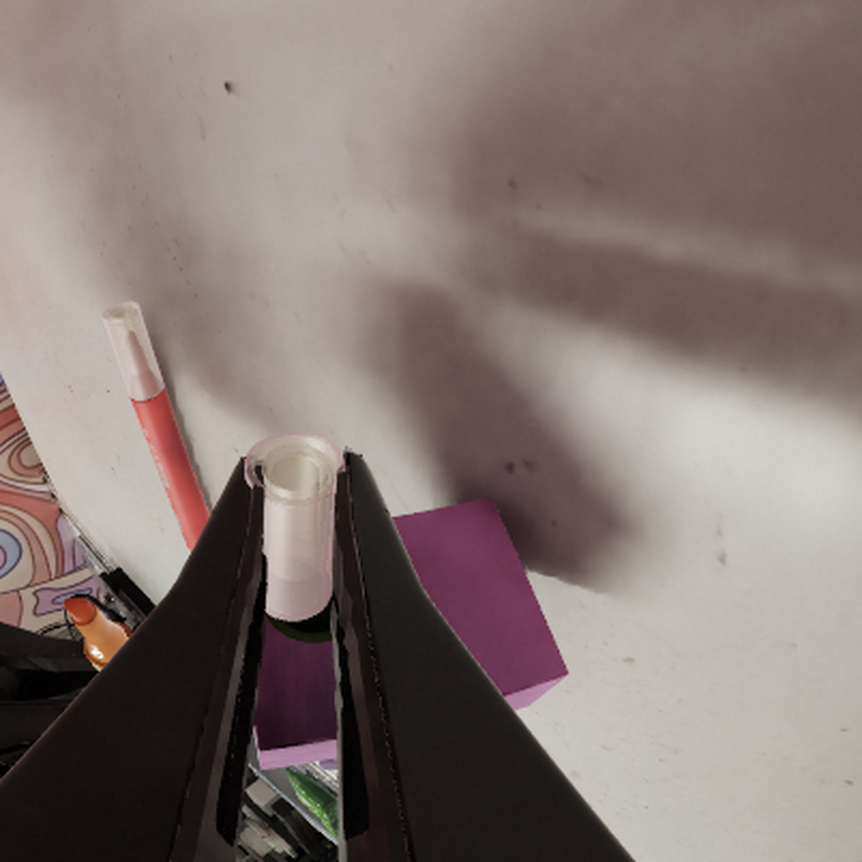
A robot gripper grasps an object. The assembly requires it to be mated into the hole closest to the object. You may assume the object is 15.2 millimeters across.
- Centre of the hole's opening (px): (313, 595)
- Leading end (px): (292, 587)
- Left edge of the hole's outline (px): (271, 591)
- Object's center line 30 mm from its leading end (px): (294, 492)
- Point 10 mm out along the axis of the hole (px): (316, 574)
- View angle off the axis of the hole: 24.6°
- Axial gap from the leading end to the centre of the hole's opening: 3.5 mm
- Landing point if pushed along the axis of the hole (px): (291, 594)
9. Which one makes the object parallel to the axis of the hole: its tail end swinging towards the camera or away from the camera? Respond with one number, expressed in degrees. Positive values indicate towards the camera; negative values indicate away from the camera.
4.8
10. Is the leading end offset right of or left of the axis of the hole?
Left
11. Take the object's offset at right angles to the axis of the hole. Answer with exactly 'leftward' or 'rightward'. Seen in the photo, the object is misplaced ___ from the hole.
leftward
